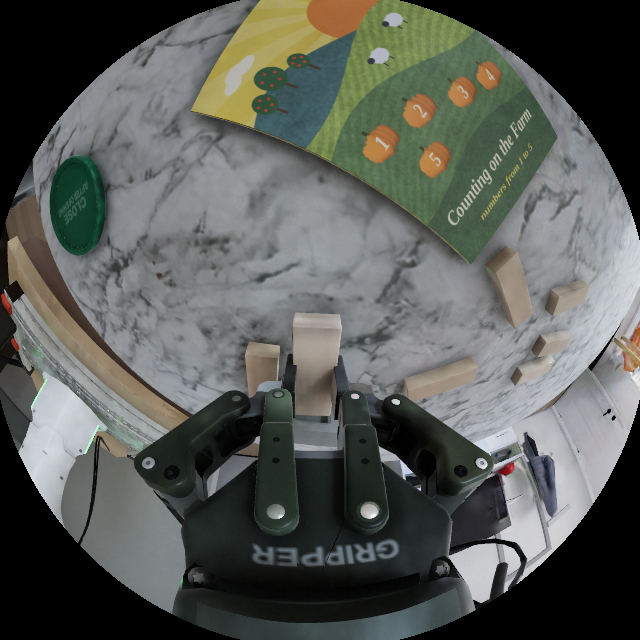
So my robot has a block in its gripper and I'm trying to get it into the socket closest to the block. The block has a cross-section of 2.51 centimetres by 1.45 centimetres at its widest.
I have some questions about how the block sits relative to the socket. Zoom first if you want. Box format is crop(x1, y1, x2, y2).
crop(230, 290, 400, 460)
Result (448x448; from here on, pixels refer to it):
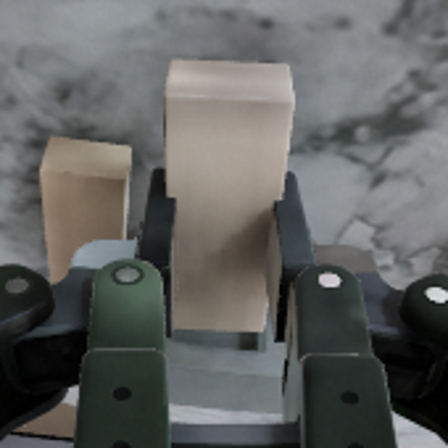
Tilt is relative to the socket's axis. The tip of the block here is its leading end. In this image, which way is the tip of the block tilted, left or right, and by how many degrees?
Right, 8.6 degrees
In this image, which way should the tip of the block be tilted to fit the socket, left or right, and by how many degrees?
Left, 8.6 degrees
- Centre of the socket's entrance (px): [219, 321]
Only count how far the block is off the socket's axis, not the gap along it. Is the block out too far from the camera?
No
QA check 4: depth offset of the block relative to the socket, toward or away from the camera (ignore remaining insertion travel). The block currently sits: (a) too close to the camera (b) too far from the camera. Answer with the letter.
a
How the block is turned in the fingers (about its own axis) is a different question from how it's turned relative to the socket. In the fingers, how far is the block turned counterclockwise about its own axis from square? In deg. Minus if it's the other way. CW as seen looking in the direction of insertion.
-1.6
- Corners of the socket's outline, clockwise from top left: [174, 290], [266, 301], [267, 352], [169, 341]
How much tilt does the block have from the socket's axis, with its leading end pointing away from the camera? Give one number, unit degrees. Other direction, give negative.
-3.5
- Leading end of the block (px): [218, 311]
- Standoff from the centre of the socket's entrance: 16 mm
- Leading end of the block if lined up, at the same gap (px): [228, 294]
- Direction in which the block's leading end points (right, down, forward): [-0.05, 0.86, 0.51]
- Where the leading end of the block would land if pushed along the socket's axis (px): [209, 338]
